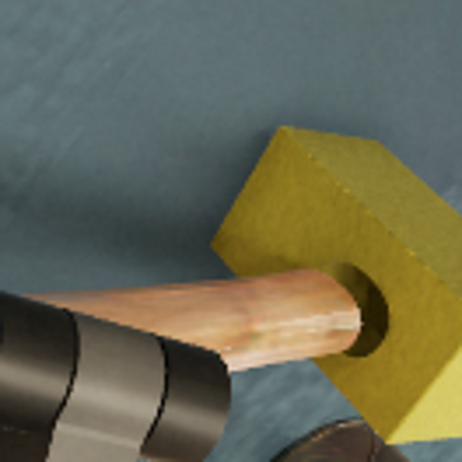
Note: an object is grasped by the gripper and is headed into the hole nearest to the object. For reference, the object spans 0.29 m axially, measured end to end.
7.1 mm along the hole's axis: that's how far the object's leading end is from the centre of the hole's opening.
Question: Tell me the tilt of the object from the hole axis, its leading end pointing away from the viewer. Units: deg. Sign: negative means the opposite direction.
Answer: +14
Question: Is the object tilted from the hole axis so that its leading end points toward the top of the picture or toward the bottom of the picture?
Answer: up
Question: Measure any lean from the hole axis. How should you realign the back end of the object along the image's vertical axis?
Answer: Tilt it up
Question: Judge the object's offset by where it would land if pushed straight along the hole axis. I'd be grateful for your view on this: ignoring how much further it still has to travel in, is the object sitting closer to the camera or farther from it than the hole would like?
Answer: farther
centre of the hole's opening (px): (346, 309)
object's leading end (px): (320, 310)
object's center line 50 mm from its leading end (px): (239, 323)
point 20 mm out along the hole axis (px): (303, 308)
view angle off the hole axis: 38°
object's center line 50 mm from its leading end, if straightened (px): (202, 308)
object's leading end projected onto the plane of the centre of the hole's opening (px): (335, 310)
